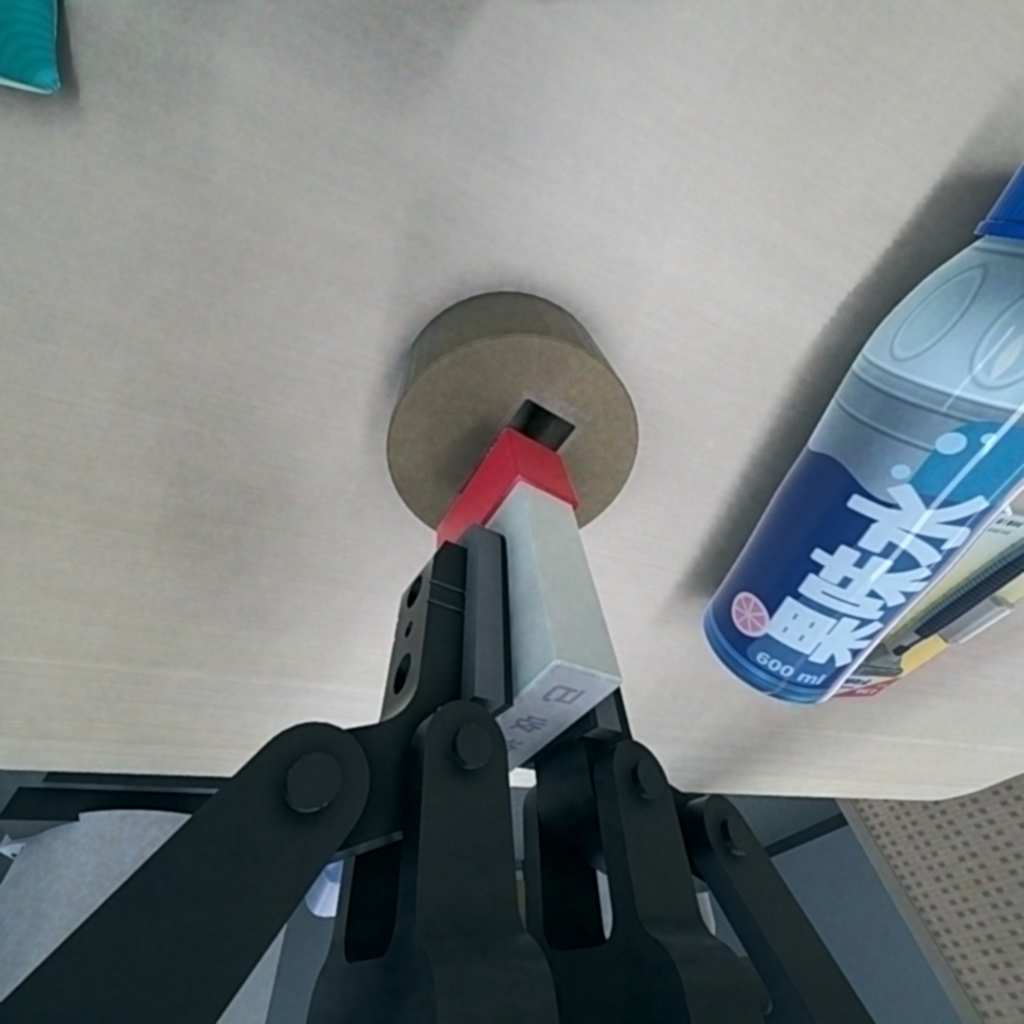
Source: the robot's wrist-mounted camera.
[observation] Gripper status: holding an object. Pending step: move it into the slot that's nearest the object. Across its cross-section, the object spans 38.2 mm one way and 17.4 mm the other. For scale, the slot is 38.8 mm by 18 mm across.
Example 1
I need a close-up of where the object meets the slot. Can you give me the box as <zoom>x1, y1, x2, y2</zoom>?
<zoom>200, 280, 790, 870</zoom>
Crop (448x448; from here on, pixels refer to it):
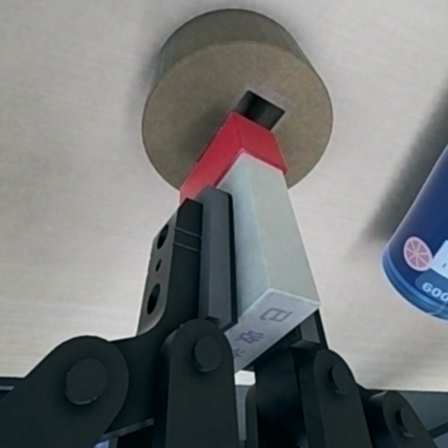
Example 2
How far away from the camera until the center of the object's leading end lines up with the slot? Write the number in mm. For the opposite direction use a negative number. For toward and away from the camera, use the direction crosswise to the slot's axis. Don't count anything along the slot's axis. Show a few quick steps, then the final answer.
Leading end at [224, 163], slot at [239, 138]
Gap along the axis ≈ 17.1 mm
Pushed straight in, it lands at [221, 137]
Its miss has a component of 3.6 px nearer to the camera
Scale that way ≈ 2.07 px/mm
Offset = 3.6 / 2.07 = 1.7 mm
Answer: 1.7
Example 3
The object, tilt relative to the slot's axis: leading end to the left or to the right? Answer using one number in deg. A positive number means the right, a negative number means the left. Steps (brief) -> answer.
Leading end at [224, 163]
50 mm back along its center line: [241, 279]
If it were straight, that would be at [238, 284]
The difference has a component of 4.4 px to the right
At about 4.01 px/mm, that's 4.4 / 4.01 = 1.1 mm
Its tail end leans asin(1.1 / 50) = 1° that way, so its leading end points to the left
Answer: -1
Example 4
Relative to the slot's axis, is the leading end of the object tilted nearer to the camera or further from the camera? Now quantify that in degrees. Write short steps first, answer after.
If it were straight, the object would be seen about 38° from end-on
It's seen about 36° from end-on
Its tail end leans 38 - 36 = 2° nearer to the camera, so its leading end points further from the camera
Answer: 2° further
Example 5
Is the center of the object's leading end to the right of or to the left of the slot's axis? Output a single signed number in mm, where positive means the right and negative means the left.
-6.9
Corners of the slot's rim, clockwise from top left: [248, 89], [286, 111], [232, 178], [196, 162]
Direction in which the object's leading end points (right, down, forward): [-0.11, -0.61, 0.79]
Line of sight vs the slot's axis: 34°
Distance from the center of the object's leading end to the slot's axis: 7.1 mm
